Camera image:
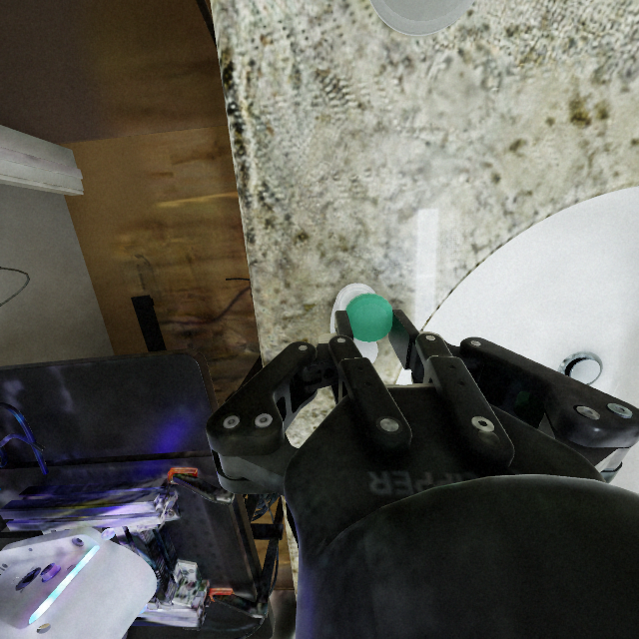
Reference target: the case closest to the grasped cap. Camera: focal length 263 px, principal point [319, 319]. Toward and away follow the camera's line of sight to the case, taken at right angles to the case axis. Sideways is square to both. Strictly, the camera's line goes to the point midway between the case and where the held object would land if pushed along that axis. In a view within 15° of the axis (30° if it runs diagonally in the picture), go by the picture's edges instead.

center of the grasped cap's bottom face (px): [367, 316]
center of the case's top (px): [357, 307]
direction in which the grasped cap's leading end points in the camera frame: [0.05, -0.27, 0.96]
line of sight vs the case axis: 15°

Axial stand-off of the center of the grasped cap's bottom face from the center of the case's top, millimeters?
Hard to tell when looking along the axis: about 0 to 14 mm. A look from the side would help.
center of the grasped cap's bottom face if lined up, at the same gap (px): [358, 309]

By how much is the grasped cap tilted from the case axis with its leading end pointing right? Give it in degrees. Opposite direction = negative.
-1

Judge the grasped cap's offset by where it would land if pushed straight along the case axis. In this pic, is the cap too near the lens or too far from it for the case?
Too far

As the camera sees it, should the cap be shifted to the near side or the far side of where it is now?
the near side

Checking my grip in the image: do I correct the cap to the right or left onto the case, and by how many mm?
Left, 4 mm

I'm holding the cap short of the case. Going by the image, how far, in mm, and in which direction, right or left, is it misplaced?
4 mm, right
